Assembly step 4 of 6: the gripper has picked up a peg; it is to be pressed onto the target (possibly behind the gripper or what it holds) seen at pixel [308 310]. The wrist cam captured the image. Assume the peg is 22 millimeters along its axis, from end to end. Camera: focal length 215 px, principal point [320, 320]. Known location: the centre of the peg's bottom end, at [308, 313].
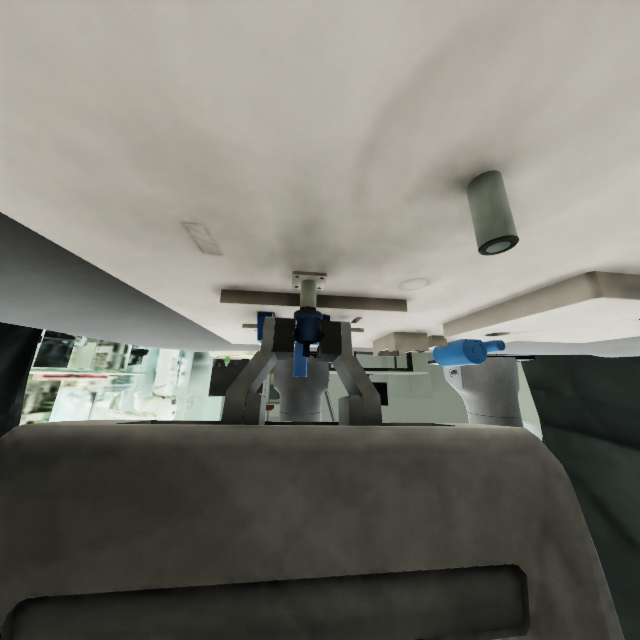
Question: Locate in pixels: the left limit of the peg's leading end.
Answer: [293, 312]
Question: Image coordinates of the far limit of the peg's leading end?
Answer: [308, 316]
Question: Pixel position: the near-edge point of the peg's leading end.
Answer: [308, 309]
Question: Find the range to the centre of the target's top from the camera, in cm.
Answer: 11.0 cm
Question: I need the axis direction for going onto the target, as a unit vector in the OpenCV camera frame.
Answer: [0.01, -0.97, 0.26]
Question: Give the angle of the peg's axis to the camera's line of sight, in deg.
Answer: 74.8 degrees
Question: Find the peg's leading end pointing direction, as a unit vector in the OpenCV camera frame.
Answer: [0.04, -0.97, 0.23]
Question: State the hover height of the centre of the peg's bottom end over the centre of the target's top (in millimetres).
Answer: 2 mm
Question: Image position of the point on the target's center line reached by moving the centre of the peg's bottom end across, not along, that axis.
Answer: [307, 312]
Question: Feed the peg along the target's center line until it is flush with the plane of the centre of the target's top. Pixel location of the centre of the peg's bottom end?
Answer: [308, 310]
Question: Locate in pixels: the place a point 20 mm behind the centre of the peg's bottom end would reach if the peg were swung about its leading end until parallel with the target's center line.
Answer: [307, 352]
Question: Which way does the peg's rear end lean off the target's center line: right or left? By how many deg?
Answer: left, 1.4 degrees
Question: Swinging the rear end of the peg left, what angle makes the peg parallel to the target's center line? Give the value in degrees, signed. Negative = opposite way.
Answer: -1.4
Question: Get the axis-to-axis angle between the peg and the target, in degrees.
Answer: 2.1 degrees
